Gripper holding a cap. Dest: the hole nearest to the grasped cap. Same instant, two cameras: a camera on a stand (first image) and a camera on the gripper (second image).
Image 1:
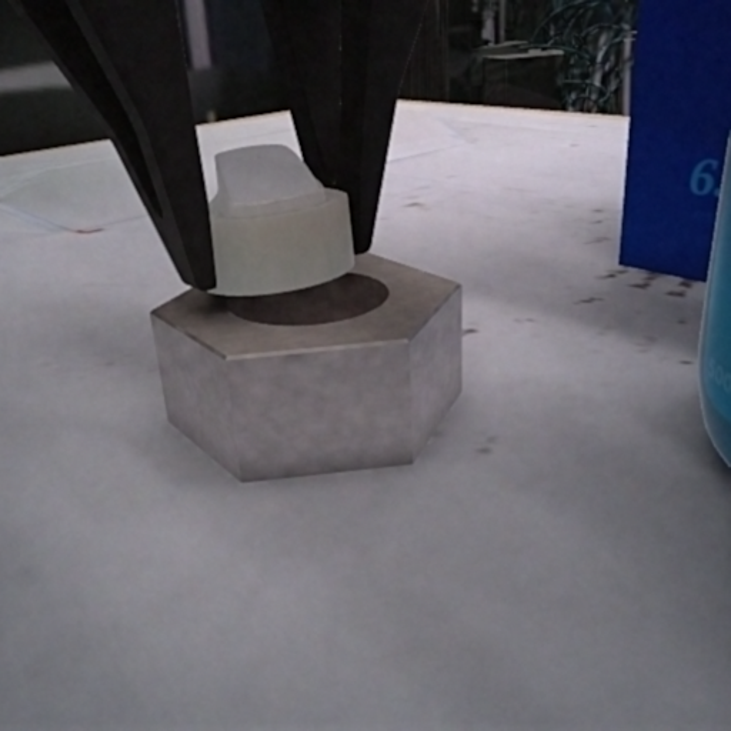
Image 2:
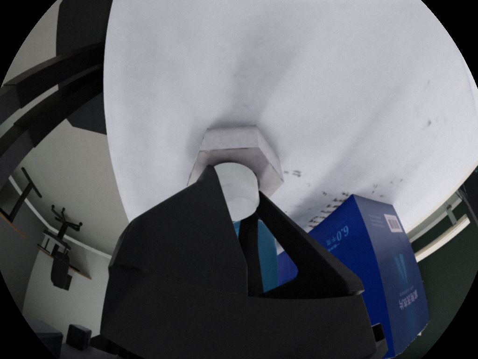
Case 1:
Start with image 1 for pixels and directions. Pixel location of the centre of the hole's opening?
[308, 295]

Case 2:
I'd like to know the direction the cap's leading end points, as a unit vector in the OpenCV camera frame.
[0.12, 0.92, 0.36]

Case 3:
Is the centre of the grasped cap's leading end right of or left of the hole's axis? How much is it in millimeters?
5.7 mm left

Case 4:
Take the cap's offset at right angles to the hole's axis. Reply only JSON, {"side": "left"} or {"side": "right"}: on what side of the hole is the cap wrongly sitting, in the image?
{"side": "left"}

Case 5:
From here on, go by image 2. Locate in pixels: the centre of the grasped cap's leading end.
[230, 184]

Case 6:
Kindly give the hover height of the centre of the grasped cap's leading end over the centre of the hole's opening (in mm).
4.8

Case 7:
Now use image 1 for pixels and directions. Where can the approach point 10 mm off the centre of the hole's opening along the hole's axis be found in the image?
[304, 248]

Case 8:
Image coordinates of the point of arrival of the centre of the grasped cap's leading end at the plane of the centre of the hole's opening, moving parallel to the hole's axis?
[280, 295]

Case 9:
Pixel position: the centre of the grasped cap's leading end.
[278, 272]

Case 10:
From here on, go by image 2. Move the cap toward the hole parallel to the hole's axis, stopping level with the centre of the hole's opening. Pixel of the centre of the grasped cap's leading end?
[231, 178]

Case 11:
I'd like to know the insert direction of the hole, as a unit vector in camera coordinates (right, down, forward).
[0.03, -0.72, 0.70]

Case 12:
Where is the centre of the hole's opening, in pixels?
[233, 184]

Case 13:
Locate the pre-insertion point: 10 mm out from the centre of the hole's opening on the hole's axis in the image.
[233, 197]

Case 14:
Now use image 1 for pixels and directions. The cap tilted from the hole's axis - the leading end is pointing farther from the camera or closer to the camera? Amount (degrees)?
3 degrees closer

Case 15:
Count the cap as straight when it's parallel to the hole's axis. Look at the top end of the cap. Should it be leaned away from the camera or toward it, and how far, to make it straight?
Toward the camera, 3 degrees

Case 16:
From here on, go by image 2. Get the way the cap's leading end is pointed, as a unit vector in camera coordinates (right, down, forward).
[0.01, -0.65, 0.76]

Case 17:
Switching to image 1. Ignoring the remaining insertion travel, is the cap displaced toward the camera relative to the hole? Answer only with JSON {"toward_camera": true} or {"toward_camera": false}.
{"toward_camera": false}

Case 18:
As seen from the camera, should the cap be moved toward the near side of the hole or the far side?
near

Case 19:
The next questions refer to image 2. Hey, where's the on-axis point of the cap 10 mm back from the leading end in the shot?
[229, 196]

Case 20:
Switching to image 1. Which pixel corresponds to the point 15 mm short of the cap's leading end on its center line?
[266, 199]

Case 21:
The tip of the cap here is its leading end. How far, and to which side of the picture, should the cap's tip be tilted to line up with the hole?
4° to the left

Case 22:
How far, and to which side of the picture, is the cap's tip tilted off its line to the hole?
4° to the right

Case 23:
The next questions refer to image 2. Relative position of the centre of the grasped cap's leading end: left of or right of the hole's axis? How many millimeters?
2.0 mm left
